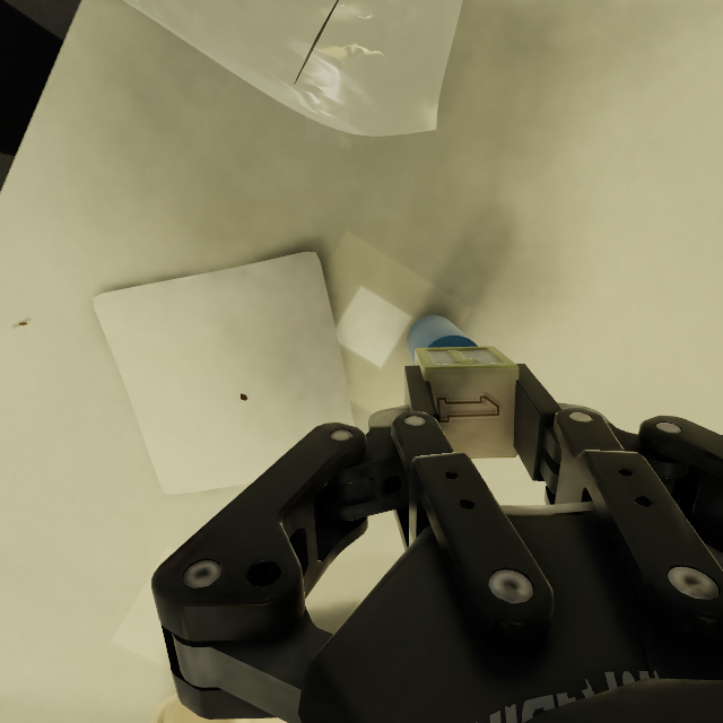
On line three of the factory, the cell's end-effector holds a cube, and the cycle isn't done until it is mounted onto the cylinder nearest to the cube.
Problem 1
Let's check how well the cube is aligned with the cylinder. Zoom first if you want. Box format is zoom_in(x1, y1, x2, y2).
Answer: zoom_in(330, 290, 520, 480)
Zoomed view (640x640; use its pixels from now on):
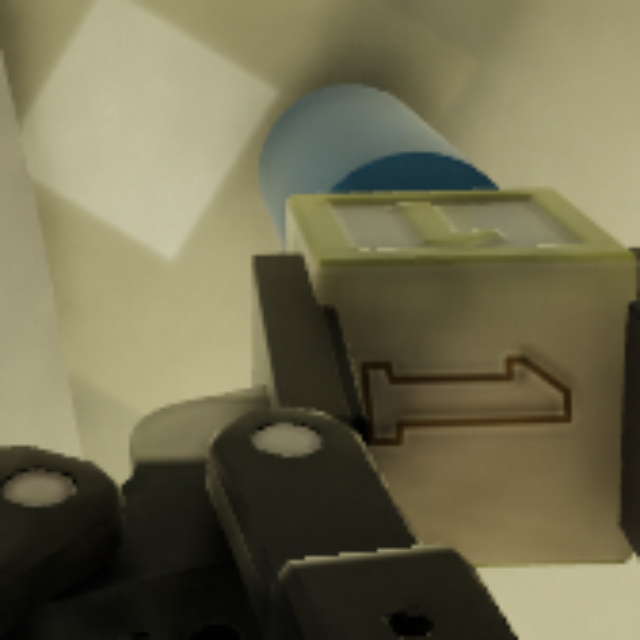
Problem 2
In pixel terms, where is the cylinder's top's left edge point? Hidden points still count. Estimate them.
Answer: (301, 262)
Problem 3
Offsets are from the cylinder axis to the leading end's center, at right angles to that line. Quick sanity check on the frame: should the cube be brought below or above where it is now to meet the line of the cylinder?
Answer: Below
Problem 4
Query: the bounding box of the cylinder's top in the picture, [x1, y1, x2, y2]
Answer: [302, 152, 523, 368]
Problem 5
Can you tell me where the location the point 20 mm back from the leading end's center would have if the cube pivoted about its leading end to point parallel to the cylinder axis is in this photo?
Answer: (461, 384)
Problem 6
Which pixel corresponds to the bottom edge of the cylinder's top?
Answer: (408, 369)
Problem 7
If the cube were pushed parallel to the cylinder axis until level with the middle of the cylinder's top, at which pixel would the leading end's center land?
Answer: (371, 250)
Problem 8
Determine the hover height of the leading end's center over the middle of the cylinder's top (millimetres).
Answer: 33.6 mm
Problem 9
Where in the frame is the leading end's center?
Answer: (422, 325)
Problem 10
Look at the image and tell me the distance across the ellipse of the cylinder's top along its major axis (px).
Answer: 225 px
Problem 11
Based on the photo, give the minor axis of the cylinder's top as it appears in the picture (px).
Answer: 210 px
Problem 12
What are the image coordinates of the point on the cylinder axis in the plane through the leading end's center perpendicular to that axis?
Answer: (471, 339)
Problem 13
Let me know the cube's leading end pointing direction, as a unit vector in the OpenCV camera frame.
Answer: [0.01, -0.21, 0.98]
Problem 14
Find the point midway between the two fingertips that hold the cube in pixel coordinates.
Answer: (445, 345)
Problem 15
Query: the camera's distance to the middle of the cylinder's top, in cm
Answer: 22.2 cm
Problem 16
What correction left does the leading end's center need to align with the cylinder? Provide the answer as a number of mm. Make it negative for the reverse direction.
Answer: -5.5
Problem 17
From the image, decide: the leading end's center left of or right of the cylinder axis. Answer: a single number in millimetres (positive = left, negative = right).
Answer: 5.5
